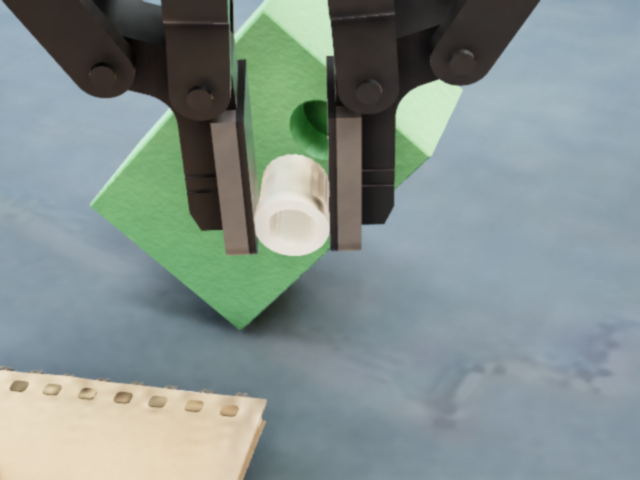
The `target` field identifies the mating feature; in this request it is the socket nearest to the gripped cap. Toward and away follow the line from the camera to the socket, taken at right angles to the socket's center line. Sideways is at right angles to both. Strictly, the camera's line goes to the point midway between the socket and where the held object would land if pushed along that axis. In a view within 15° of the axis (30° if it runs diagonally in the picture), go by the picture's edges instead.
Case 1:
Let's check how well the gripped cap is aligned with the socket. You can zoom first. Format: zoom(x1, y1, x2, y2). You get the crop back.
zoom(180, 20, 460, 300)
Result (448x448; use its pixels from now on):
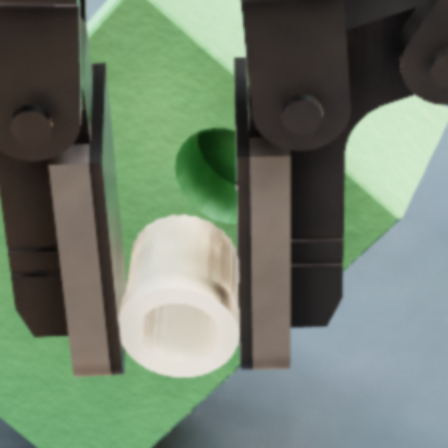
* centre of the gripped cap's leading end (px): (185, 247)
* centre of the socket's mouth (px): (227, 176)
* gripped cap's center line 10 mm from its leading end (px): (180, 294)
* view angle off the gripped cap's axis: 40°
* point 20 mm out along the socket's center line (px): (186, 244)
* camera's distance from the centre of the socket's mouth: 36.0 cm
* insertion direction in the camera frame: [0.29, -0.54, 0.79]
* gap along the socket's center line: 28 mm
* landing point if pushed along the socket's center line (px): (243, 151)

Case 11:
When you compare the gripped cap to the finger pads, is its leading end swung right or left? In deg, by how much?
right, 4°

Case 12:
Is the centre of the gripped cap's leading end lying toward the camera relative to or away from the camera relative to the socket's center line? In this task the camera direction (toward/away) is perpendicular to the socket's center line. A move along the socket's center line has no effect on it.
toward

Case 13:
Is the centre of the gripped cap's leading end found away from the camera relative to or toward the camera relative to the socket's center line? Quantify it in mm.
toward, 5 mm

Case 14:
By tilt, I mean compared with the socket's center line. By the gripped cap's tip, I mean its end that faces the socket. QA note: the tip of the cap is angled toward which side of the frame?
Left

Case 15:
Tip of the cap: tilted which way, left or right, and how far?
16° to the left
